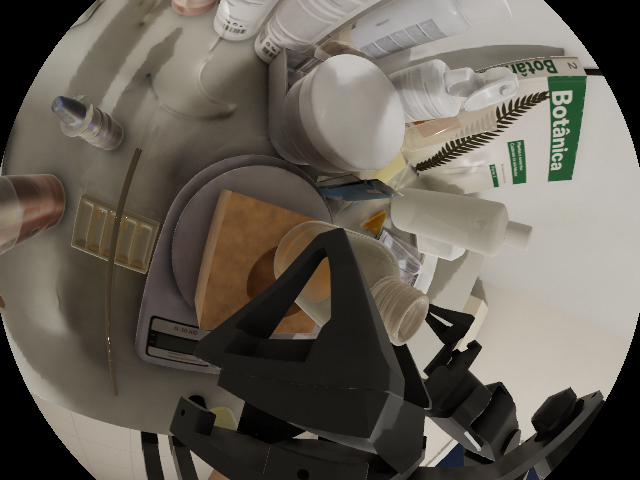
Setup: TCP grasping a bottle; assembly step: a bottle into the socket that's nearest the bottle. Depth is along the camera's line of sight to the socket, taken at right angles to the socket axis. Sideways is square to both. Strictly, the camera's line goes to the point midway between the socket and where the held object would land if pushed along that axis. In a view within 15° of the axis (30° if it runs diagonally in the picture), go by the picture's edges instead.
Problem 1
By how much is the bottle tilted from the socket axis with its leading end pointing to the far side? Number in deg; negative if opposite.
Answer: -1

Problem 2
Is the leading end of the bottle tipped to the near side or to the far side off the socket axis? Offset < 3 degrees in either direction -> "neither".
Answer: neither
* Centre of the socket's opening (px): (286, 283)
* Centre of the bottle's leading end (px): (308, 259)
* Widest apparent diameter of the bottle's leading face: 77 px
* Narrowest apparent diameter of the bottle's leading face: 62 px
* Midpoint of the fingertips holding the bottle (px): (355, 267)
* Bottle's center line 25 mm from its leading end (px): (330, 272)
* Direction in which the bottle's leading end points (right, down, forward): [-0.55, -0.25, 0.80]
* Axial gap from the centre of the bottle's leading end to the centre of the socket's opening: 2.6 mm
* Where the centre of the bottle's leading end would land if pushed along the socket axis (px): (307, 257)
